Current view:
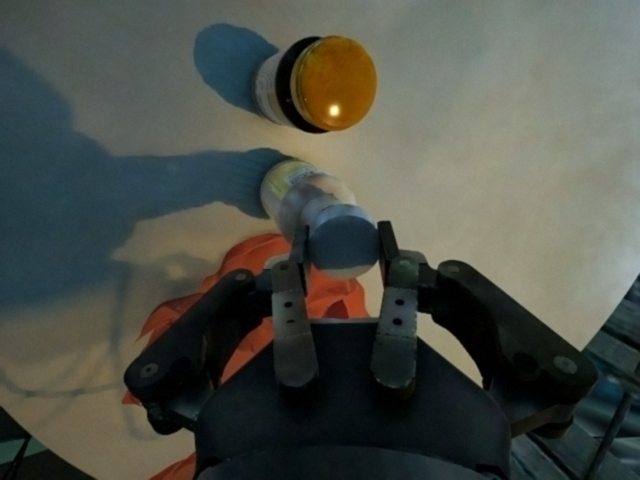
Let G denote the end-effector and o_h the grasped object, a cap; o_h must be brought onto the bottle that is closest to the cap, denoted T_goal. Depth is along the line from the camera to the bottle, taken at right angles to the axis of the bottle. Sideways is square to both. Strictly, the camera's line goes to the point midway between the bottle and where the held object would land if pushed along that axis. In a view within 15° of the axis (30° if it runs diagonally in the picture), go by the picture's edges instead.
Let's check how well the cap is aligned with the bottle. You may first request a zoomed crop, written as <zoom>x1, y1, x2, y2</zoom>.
<zoom>290, 190, 400, 300</zoom>
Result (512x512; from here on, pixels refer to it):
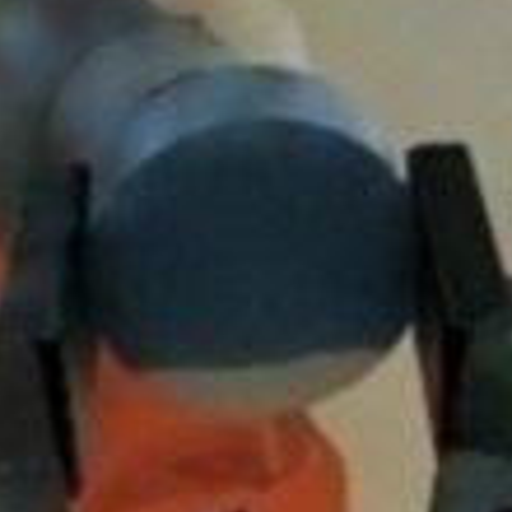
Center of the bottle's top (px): [208, 181]
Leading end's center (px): [243, 214]
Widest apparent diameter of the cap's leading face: 319 px
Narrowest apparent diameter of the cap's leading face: 281 px
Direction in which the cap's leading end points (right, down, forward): [-0.04, -0.47, 0.88]
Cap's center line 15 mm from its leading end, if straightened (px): [298, 261]

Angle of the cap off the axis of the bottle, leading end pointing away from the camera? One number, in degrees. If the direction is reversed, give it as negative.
10

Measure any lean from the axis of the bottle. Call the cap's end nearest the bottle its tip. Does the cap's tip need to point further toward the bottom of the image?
Yes
